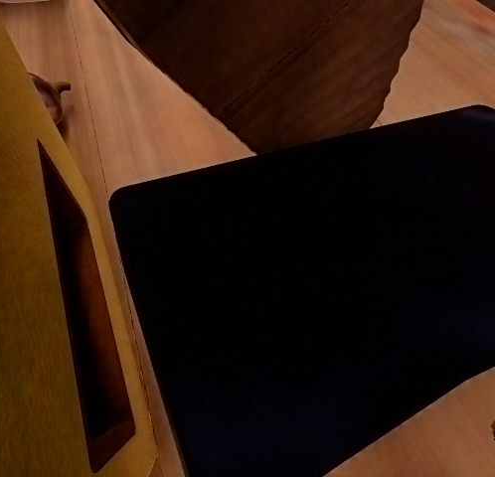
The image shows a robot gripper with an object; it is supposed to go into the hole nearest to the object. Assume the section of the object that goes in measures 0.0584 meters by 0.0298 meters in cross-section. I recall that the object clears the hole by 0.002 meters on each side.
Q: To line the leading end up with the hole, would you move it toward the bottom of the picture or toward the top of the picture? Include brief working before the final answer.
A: Leading end at (144,335), hole at (87,287)
Gap along the axis ≈ 10.9 mm
Pushed straight in, it lands at (92,354)
Its miss has a component of 64.7 px toward the bottom of the picture
Scale that way ≈ 4.5 px/mm
Offset = 64.7 / 4.5 = 14.4 mm
So: up

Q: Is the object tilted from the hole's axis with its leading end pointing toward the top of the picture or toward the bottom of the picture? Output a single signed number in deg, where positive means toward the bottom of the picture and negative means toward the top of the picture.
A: -2

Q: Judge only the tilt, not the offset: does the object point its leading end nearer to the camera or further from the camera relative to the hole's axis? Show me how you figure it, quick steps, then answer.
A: If it were straight, the object would be seen about 85° from end-on
It's seen about 92° from end-on
Its back end leans 92 - 85 = 7° further from the camera, so its leading end points nearer to the camera
So: nearer

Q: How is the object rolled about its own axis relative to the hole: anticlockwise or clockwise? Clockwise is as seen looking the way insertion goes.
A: clockwise

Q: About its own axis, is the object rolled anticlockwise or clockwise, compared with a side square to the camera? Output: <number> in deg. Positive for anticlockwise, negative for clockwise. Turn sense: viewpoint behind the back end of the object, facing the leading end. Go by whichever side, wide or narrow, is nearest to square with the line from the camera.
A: -18

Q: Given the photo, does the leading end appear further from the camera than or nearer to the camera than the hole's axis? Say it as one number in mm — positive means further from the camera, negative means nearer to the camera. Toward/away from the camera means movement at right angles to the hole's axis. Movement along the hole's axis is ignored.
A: -11.7

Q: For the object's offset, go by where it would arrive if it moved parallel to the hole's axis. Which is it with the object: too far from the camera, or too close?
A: Too close to the camera, 11.7 mm.

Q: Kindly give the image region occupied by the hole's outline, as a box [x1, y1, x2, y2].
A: [41, 150, 132, 446]

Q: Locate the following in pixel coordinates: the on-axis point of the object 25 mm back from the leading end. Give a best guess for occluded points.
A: (251,297)

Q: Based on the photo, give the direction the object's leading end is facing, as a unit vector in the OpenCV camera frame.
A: [-0.94, 0.26, -0.23]
